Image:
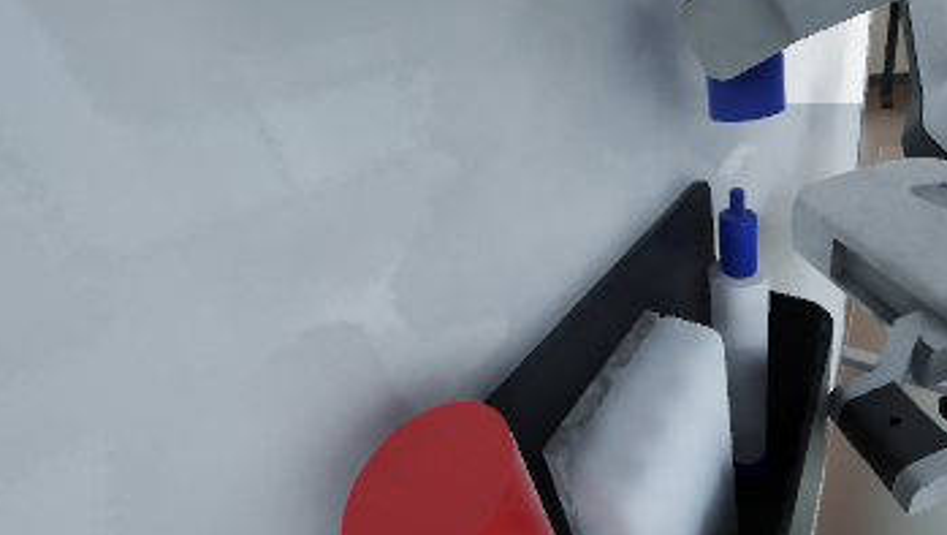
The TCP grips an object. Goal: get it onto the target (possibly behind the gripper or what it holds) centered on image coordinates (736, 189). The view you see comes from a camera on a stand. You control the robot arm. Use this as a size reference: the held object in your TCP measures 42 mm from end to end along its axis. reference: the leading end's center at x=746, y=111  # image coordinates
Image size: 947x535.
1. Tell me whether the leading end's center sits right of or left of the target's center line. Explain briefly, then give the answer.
Leading end at x=746, y=111, target at x=736, y=189
Gap along the axis ≈ 23.0 mm
Pushed straight on, it lands at x=748, y=190
Its miss has a component of 11.6 px right
Scale that way ≈ 3.74 px/mm
Offset = 11.6 / 3.74 = 3.1 mm
Final answer: Right
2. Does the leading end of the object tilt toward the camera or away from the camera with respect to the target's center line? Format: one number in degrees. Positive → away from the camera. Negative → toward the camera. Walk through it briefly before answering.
If it were straight, the object would be seen about 75° from end-on
It's seen about 75° from end-on
Its rear end leans 75 - 75 = 0°
Final answer: 0
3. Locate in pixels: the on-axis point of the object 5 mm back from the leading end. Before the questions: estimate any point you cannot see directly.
x=744, y=92
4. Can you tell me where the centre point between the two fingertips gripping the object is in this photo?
x=723, y=36
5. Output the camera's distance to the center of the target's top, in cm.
12.4 cm
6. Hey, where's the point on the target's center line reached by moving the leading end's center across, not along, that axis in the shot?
x=733, y=111
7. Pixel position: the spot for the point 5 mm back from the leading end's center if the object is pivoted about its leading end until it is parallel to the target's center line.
x=745, y=92
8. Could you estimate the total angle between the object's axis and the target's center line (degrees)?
2
